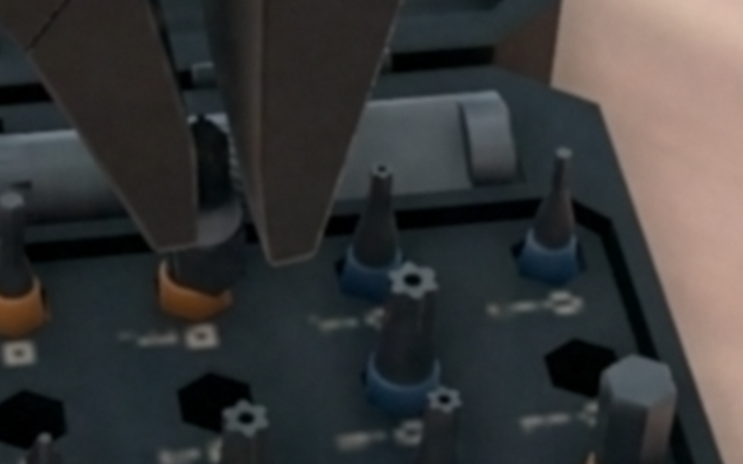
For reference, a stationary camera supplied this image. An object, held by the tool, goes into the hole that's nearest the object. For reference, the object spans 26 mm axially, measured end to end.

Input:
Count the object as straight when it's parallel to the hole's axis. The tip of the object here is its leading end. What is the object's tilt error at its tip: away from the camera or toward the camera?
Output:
The tip is off by 16° away from the camera.

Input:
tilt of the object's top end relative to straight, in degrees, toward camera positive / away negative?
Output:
+16°

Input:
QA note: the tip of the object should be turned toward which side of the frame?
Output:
Left

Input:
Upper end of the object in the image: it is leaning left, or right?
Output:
left

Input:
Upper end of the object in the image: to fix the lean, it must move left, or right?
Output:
right

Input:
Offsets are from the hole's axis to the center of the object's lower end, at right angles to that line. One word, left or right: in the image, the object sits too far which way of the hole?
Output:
left

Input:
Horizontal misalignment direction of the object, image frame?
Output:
left

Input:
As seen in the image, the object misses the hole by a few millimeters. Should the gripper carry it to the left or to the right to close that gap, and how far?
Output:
To the right, 1 mm

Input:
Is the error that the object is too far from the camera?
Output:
Yes
